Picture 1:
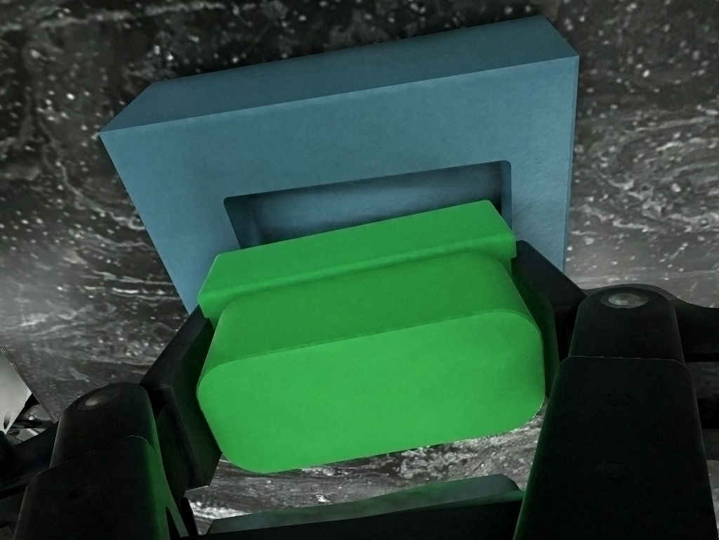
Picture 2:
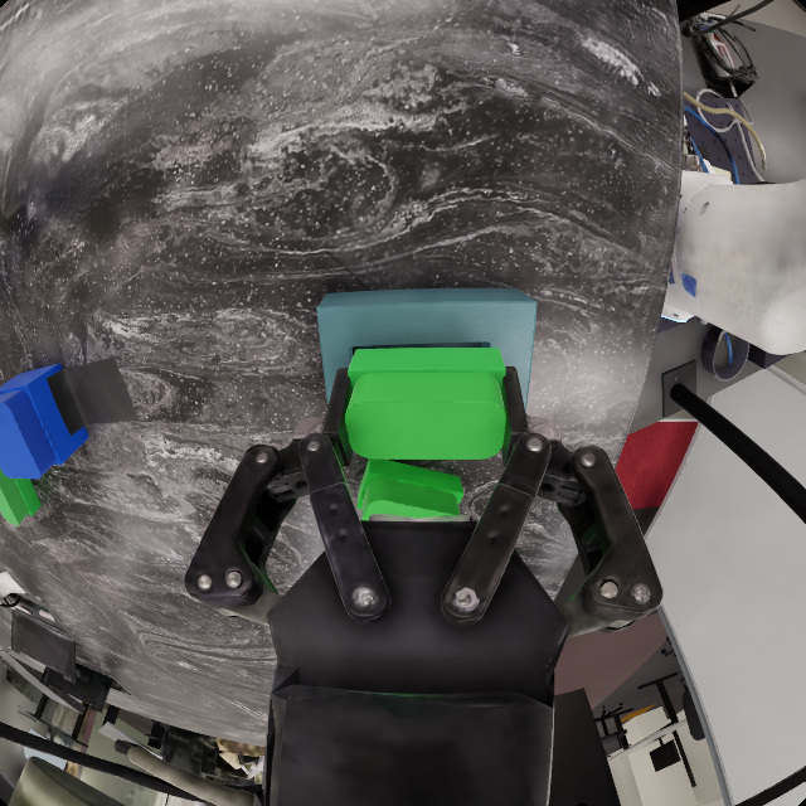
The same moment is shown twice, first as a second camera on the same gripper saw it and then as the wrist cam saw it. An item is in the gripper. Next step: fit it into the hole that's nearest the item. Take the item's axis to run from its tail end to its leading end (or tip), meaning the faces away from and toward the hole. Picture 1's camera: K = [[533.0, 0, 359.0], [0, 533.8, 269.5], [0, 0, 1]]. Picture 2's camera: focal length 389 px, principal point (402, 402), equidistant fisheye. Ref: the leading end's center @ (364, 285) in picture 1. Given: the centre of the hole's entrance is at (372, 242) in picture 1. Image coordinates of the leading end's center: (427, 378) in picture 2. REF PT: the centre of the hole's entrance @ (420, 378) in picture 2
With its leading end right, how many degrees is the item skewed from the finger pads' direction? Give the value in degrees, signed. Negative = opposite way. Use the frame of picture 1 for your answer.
0
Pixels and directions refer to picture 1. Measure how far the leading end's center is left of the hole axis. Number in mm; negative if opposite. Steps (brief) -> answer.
Leading end at (364, 285), hole at (372, 242)
Gap along the axis ≈ 10.9 mm
Pushed straight in, it lands at (366, 258)
Its miss has a component of 5.2 px left
Scale that way ≈ 4.0 px/mm
Offset = 5.2 / 4.0 = 1.3 mm
Final answer: 1.3
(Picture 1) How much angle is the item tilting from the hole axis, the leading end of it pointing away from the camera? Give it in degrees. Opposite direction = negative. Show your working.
If it were straight, the item would be seen about 40° from end-on
It's seen about 31° from end-on
Its tail end leans 40 - 31 = 9° toward the camera, so its leading end points away from the camera
Final answer: 9
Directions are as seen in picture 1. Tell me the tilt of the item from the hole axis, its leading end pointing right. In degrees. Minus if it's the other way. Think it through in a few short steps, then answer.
Leading end at (364, 285)
30 mm back along its center line: (370, 367)
If it were straight, that would be at (355, 384)
The difference has a component of 13.4 px right
At about 5.26 px/mm, that's 13.4 / 5.26 = 2.5 mm
Its tail end leans asin(2.5 / 30) = 5° that way, so its leading end points left
Final answer: -5
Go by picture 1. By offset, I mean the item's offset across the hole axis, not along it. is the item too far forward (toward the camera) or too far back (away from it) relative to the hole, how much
too far back, 5.0 mm
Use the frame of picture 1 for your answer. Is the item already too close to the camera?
No
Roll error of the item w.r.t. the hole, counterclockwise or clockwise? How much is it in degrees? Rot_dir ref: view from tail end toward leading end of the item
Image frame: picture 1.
1 degree counterclockwise
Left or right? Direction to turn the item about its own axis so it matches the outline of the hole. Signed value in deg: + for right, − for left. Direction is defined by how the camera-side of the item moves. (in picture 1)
1
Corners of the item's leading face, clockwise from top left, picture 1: (214, 254), (491, 198), (501, 314), (254, 360)
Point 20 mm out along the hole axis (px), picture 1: (369, 294)
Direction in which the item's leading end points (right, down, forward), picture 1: [-0.03, -0.48, 0.87]
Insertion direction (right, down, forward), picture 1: [0.06, -0.61, 0.79]
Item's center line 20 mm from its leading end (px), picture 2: (426, 403)
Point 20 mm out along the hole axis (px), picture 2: (424, 396)
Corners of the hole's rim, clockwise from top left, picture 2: (348, 346), (490, 341), (486, 407), (354, 413)
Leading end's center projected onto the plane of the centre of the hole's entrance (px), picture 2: (425, 369)
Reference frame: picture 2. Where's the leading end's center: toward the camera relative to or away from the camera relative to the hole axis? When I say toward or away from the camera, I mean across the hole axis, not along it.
Toward
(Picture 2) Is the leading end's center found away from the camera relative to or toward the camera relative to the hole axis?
Toward
